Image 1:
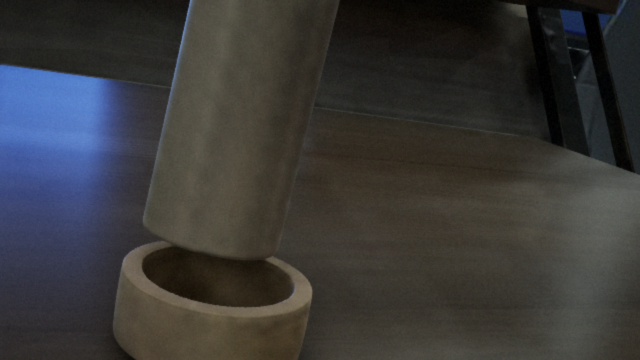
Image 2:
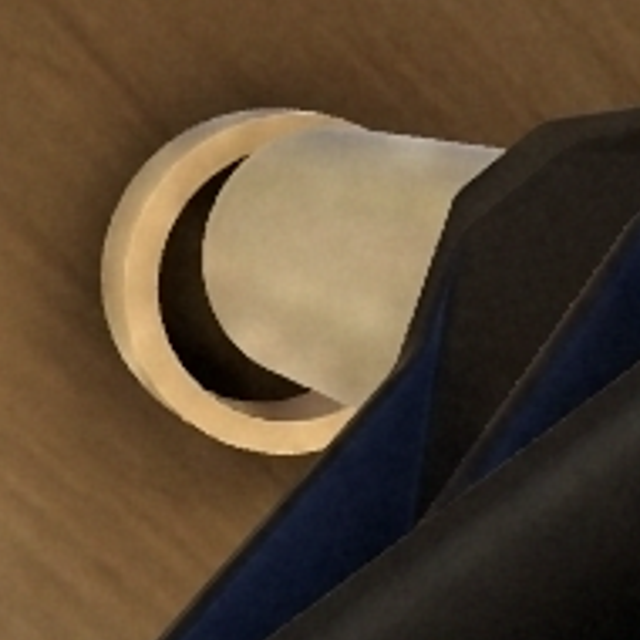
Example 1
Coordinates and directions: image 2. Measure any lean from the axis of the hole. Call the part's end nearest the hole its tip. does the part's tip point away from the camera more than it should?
no
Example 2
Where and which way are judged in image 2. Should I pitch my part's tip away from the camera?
Yes.
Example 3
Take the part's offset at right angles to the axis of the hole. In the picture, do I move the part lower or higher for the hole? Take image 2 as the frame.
Move it lower in the picture.
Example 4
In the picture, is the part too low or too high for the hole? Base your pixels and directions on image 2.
It's too high in the picture.
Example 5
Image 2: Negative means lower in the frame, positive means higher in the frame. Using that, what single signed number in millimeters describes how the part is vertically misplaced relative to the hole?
+4.5 mm
